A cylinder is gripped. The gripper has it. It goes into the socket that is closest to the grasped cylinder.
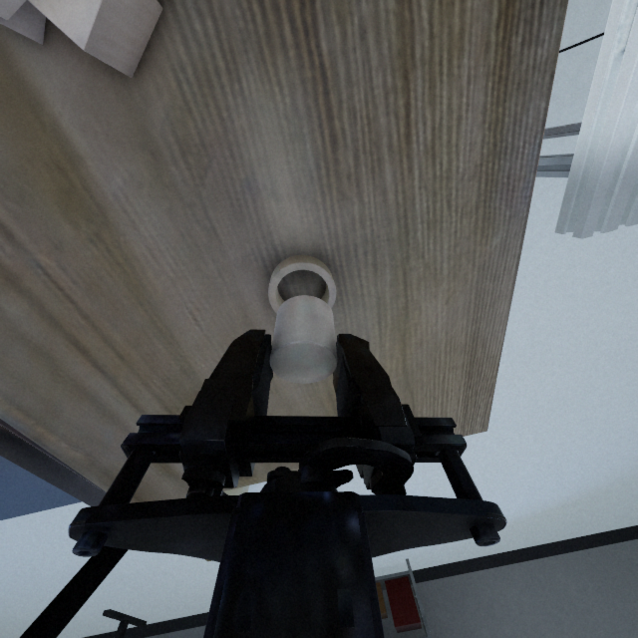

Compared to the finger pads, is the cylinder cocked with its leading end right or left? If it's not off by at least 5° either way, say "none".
none

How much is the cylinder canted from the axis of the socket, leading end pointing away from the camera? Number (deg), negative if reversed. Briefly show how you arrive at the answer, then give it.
Leading end at (305, 317)
30 mm back along its center line: (303, 364)
If it were straight, that would be at (308, 354)
The difference has a component of 10.7 px farther from the camera
At about 1.86 px/mm, that's 10.7 / 1.86 = 5.8 mm
Its tail end leans asin(5.8 / 30) = 11° that way, so its leading end points closer to the camera
Answer: -11

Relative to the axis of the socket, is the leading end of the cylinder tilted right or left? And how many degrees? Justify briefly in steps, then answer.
Leading end at (305, 317)
30 mm back along its center line: (303, 364)
If it were straight, that would be at (308, 354)
The difference has a component of 5.2 px left
At about 2.4 px/mm, that's 5.2 / 2.4 = 2.2 mm
Its tail end leans asin(2.2 / 30) = 4° that way, so its leading end points right
Answer: 4° right
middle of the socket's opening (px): (302, 295)
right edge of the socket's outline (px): (329, 293)
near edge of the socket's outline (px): (300, 270)
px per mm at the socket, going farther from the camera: 1.5
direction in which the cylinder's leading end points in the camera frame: [-0.02, -0.67, 0.74]
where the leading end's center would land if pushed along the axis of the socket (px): (303, 296)
